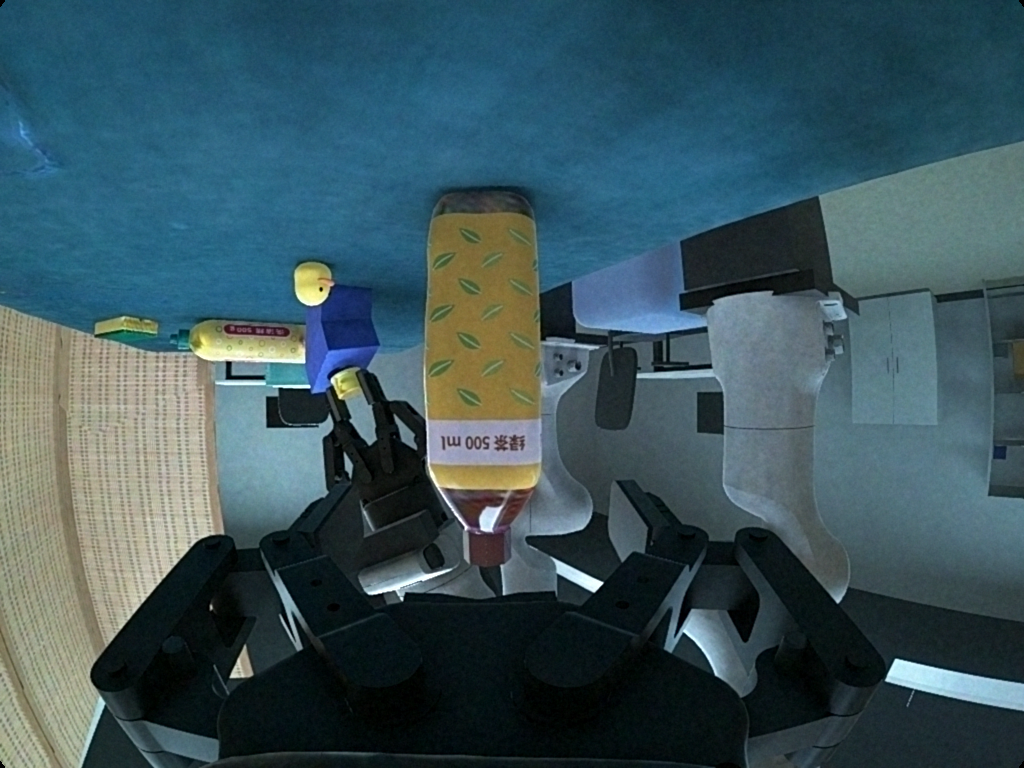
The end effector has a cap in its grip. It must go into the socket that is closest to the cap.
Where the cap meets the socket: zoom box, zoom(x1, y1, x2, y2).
zoom(290, 320, 390, 420)
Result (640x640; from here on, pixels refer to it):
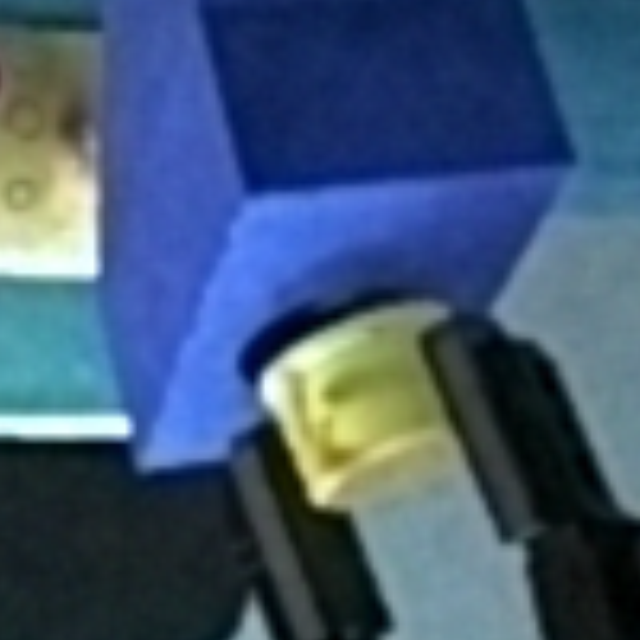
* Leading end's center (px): (353, 347)
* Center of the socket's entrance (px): (333, 340)
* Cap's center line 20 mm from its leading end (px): (397, 458)
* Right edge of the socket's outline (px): (431, 310)
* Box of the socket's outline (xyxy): [236, 287, 431, 391]
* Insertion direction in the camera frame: [-0.40, -0.88, 0.27]
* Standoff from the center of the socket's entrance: 9.1 mm
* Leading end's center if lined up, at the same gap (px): (347, 388)
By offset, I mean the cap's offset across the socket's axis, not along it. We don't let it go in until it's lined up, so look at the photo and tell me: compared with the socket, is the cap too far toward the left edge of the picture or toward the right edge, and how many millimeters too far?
Toward the right edge, 2.9 mm
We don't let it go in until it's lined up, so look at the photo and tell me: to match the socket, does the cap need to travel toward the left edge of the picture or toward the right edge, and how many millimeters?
Toward the left edge, 2.9 mm
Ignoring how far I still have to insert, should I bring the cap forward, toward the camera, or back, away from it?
I should bring it back.
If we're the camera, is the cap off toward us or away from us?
toward us
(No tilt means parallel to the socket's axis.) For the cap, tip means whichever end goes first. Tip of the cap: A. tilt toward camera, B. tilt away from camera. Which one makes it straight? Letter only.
B
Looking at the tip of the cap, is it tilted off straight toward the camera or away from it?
Toward
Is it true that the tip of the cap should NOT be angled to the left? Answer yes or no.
yes
